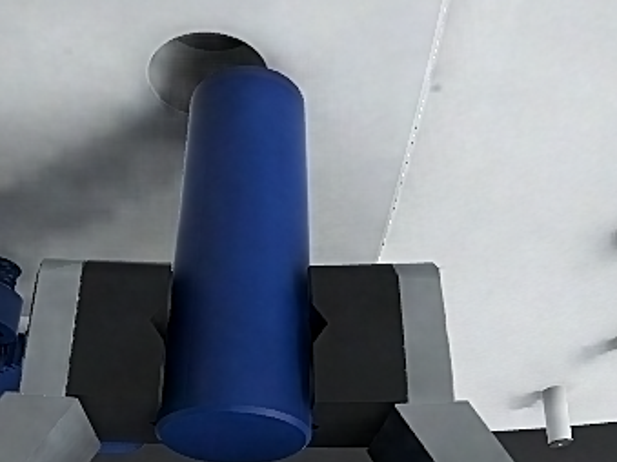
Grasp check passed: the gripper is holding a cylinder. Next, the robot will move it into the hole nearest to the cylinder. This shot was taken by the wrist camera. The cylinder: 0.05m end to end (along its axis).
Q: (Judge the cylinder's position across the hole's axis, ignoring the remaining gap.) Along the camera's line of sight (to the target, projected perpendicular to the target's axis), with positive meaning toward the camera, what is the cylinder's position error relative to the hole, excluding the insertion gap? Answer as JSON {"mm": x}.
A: {"mm": -3.6}
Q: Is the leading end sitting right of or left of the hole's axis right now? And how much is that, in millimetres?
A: 5.8 mm right
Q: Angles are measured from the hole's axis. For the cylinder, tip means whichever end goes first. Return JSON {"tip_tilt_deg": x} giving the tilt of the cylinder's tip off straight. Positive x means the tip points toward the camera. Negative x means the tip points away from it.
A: {"tip_tilt_deg": -3.7}
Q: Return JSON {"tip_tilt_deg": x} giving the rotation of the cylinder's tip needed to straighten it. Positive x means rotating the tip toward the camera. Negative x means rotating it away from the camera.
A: {"tip_tilt_deg": 3.7}
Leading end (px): x=247, y=105
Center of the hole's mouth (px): x=207, y=77
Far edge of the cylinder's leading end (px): x=244, y=144
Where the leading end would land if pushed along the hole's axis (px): x=247, y=96
